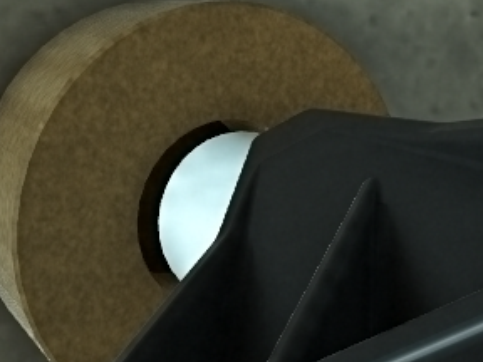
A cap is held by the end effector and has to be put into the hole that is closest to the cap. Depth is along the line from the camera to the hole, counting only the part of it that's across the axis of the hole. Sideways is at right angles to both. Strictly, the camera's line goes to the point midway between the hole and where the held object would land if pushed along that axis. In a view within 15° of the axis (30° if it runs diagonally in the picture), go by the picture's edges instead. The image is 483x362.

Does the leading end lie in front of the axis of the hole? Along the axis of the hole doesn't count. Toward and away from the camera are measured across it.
Yes
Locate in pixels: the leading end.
[229, 212]
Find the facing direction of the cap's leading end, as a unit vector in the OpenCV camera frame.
[-0.51, -0.02, 0.86]
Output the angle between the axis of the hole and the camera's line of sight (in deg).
27
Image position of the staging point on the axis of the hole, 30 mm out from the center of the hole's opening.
[307, 252]
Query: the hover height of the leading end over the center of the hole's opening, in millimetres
2
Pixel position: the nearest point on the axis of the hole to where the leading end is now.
[231, 216]
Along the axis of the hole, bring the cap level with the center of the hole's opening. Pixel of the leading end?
[226, 210]
